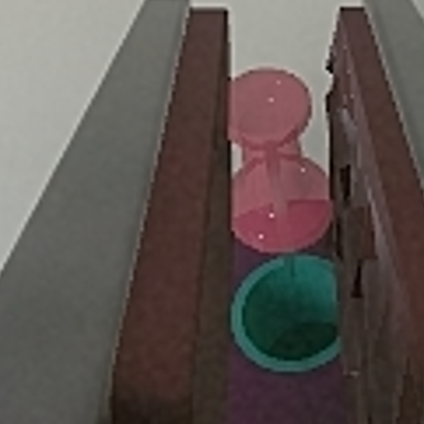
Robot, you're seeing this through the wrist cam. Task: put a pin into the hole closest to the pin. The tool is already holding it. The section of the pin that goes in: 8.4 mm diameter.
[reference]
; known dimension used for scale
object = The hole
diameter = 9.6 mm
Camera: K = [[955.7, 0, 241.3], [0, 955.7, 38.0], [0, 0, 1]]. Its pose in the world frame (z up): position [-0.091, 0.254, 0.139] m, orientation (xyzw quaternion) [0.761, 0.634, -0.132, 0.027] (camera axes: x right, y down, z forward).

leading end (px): (292, 277)
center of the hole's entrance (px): (294, 310)
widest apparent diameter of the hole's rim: 108 px
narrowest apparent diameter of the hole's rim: 95 px
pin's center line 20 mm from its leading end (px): (268, 132)
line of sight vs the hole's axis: 31°
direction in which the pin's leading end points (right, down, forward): [0.13, 0.72, 0.69]
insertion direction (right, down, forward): [0.21, 0.71, 0.68]
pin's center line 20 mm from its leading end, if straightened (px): (246, 134)
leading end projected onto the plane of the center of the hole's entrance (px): (294, 285)

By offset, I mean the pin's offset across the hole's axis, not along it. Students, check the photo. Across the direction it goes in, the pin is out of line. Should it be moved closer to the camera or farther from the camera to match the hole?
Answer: Closer

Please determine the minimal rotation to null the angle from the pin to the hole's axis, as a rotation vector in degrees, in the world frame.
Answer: [4, 0, 3]

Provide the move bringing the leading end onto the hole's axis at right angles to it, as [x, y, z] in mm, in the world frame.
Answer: [2.0, -0.1, 1.6]

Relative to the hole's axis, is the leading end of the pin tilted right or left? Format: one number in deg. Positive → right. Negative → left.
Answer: -5

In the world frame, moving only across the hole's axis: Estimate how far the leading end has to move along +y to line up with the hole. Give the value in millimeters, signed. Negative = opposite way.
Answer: -0.1

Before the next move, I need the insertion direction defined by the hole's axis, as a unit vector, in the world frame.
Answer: [0.61, -0.08, -0.79]
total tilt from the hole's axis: 5°
